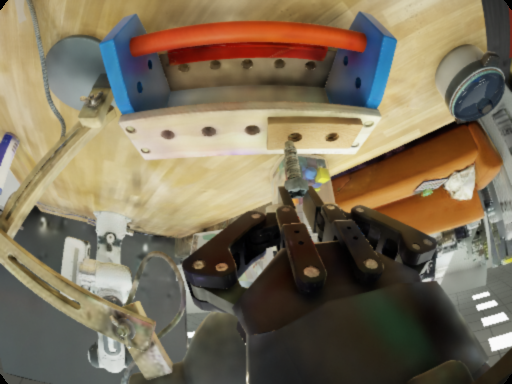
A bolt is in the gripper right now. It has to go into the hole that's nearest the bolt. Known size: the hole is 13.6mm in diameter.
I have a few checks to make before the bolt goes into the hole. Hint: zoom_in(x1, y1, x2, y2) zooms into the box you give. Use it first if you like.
zoom_in(210, 120, 310, 220)
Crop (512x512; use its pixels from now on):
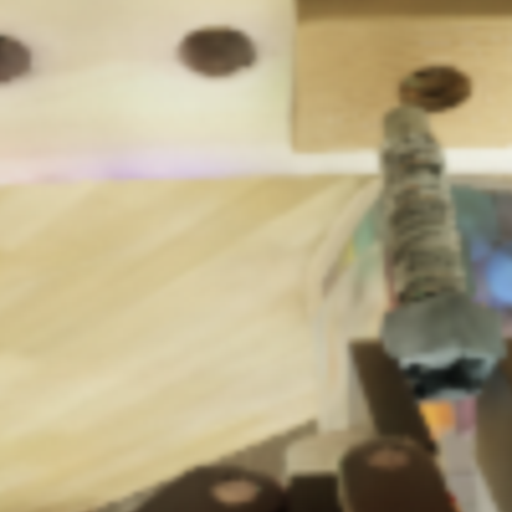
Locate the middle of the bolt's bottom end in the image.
(405, 118)
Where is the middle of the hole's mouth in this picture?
(434, 91)
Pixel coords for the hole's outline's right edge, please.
(472, 85)
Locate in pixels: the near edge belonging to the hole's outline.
(431, 68)
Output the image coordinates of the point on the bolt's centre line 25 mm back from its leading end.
(423, 236)
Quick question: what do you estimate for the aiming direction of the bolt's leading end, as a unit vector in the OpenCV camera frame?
[-0.03, -0.89, 0.45]
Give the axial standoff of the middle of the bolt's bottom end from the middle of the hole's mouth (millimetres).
6
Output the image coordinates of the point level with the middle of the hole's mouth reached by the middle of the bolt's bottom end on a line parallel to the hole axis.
(401, 92)
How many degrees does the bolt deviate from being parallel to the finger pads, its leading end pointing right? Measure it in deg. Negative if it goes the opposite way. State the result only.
0.0
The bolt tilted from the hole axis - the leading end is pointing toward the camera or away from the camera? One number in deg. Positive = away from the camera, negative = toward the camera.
4.5
